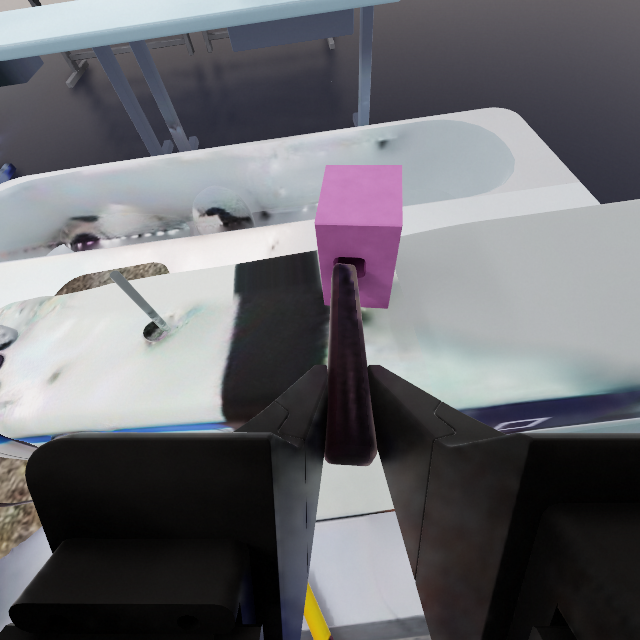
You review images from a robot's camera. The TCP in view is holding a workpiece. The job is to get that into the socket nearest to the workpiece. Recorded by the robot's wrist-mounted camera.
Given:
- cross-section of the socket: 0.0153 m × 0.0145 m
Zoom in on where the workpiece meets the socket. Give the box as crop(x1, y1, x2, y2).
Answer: crop(280, 240, 400, 360)
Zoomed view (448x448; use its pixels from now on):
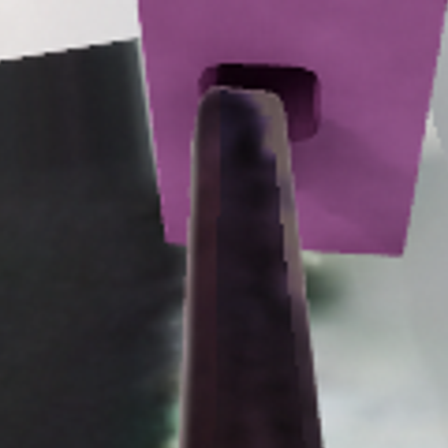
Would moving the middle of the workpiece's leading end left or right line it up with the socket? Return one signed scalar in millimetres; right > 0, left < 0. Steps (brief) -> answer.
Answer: Leading end at [237, 116], socket at [260, 104]
Gap along the axis ≈ 2.1 mm
Pushed straight in, it lands at [238, 104]
Its miss has a component of 21.1 px left
Scale that way ≈ 7.85 px/mm
Offset = 21.1 / 7.85 = 2.7 mm
Final answer: 2.7
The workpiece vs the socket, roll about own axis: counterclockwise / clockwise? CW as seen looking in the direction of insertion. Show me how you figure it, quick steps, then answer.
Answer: Across its leading end, its midline runs from [197, 113] to [277, 120]
Matched to the socket, that would run from [196, 118] to [278, 115]
So it's rolled about 9° clockwise
Final answer: clockwise
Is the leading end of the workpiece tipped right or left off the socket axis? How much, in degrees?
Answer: left, 6 degrees
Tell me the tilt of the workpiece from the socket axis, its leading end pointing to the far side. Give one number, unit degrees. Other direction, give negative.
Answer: 11
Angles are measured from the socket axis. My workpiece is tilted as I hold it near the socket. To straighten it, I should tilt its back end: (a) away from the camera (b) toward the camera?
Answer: a
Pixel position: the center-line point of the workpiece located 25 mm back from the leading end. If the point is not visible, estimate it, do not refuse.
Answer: [242, 256]
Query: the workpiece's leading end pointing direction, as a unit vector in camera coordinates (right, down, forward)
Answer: [0.03, -0.73, 0.68]
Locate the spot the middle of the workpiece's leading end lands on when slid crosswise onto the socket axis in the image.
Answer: [258, 117]
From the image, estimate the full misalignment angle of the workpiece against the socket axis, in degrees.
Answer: 13 degrees
